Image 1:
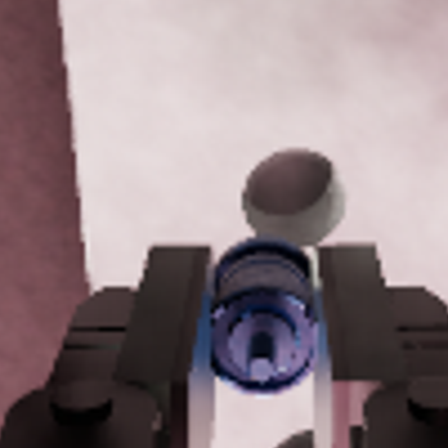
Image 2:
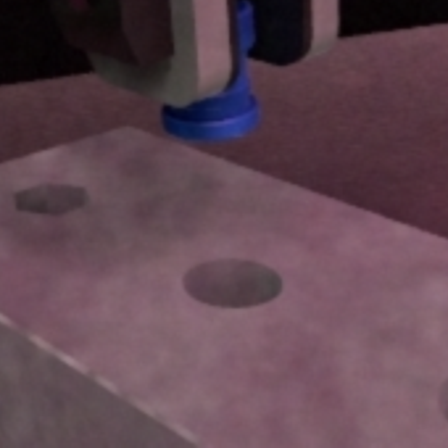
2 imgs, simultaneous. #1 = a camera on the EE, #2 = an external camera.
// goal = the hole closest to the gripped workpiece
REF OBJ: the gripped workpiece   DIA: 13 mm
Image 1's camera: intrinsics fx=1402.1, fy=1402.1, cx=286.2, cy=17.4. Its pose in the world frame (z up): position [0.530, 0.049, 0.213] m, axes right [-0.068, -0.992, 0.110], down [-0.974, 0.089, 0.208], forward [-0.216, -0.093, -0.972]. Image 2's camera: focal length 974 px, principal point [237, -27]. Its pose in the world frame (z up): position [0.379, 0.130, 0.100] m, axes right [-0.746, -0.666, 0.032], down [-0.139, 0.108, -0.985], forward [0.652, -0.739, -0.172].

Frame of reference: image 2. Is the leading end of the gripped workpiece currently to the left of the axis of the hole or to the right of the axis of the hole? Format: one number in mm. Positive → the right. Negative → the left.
-3.6

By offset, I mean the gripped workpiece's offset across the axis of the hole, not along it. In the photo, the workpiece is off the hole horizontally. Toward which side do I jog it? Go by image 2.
The right side

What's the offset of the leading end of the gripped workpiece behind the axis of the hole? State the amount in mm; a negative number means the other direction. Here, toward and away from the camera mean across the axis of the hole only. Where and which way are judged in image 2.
-5.6

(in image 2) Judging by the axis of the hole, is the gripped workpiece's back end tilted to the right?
no
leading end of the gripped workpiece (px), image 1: [265, 286]
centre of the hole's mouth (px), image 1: [294, 199]
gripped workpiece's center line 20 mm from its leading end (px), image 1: [261, 359]
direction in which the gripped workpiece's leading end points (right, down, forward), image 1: [0.00, -0.19, 0.98]
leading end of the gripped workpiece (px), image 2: [211, 122]
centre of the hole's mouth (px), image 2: [232, 282]
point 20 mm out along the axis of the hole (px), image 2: [236, 149]
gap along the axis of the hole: 25.6 mm
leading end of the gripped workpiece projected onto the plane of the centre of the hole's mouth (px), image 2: [206, 301]
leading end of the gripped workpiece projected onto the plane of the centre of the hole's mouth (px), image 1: [247, 212]

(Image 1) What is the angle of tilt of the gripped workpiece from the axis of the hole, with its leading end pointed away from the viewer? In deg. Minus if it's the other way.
+3

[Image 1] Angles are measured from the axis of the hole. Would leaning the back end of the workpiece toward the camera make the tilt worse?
Yes
